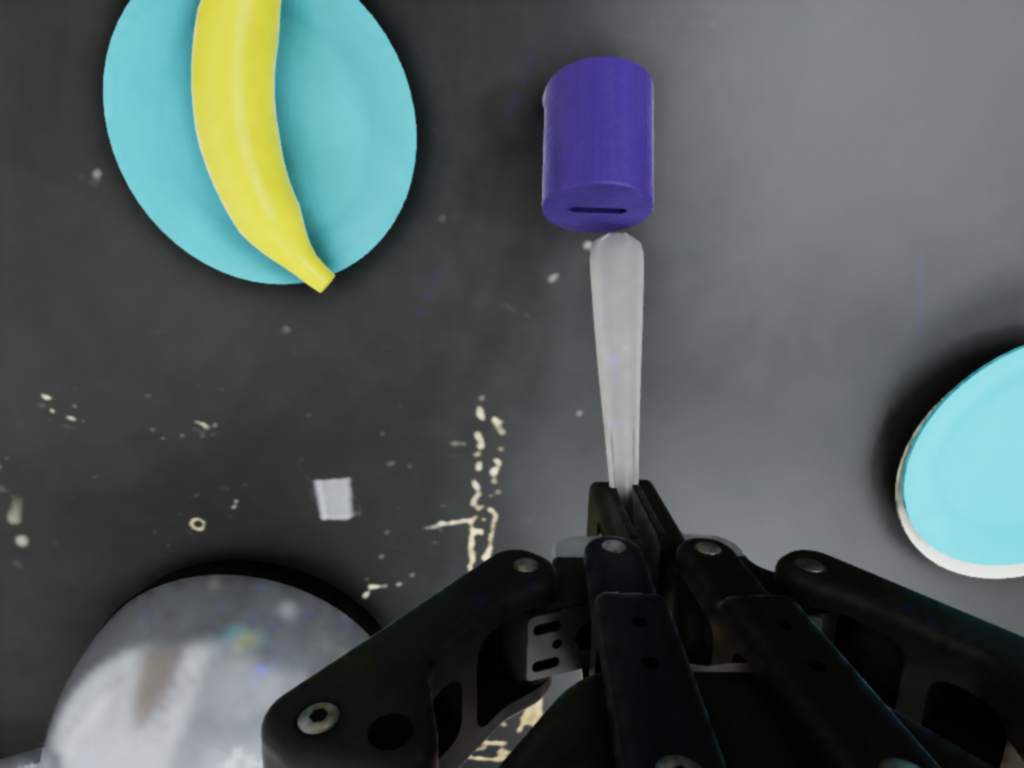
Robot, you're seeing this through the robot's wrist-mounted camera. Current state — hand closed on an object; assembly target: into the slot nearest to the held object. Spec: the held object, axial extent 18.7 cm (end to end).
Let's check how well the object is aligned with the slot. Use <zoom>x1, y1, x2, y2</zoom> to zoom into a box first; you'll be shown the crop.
<zoom>470, 140, 740, 410</zoom>
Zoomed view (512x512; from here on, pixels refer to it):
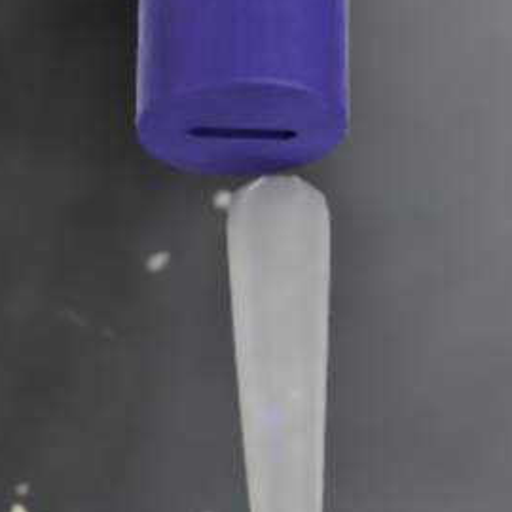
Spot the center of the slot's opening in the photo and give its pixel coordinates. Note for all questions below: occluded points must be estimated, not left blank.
(240, 133)
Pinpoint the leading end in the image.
(277, 177)
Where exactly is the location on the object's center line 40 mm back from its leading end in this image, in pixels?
(283, 427)
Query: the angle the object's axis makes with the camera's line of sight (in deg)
65°
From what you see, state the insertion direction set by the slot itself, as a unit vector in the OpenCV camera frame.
[0.03, -0.99, 0.16]
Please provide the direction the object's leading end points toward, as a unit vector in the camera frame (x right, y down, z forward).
[0.01, -0.98, 0.19]
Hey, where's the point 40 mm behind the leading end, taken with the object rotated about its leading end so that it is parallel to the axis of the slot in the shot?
(275, 428)
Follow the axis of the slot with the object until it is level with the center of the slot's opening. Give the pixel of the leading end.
(277, 159)
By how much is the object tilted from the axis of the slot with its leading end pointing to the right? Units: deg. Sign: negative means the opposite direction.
-2
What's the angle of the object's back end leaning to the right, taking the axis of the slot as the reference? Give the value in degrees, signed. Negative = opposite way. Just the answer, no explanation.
2
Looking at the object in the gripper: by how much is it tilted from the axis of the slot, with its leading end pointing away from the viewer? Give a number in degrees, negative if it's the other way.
1
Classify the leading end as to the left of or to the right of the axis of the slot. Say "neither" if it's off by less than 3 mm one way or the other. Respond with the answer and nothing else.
Right
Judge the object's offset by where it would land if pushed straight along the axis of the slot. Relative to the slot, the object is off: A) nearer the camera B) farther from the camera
B
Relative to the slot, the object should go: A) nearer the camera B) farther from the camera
A
